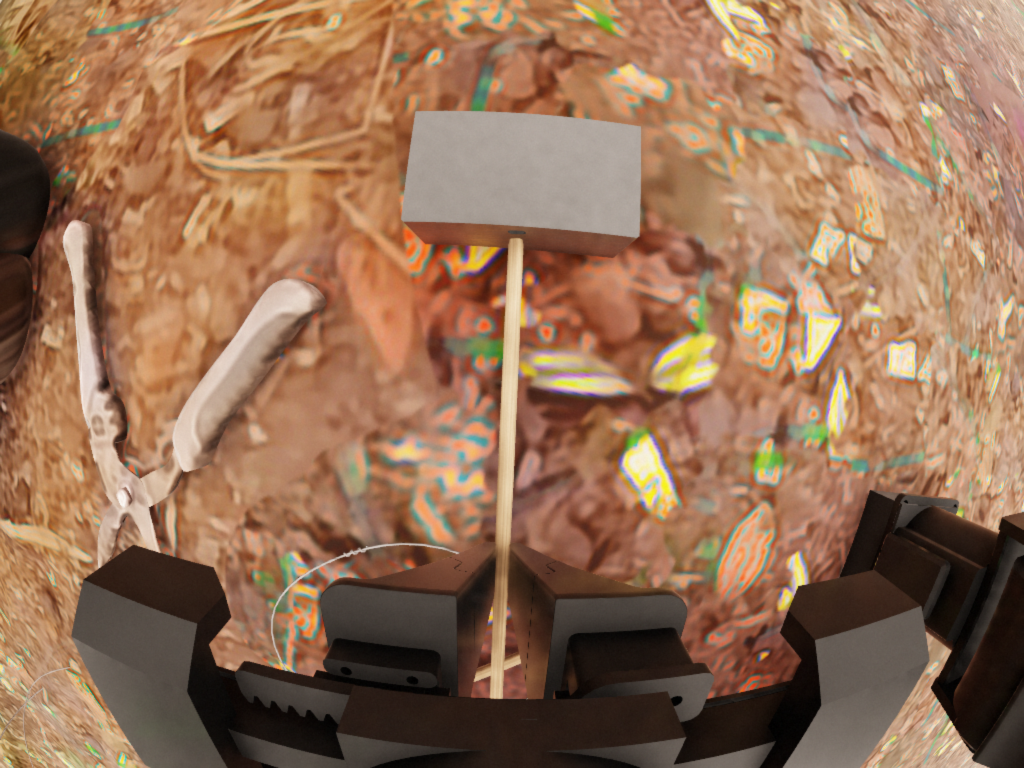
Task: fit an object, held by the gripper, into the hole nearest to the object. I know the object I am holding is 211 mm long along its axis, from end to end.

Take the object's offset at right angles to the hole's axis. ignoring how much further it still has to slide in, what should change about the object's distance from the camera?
make it closer

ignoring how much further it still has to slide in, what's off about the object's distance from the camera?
it's too far

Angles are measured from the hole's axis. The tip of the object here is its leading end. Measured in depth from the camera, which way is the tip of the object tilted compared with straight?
Away from the camera

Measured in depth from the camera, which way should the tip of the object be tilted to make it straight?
Toward the camera

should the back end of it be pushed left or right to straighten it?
left
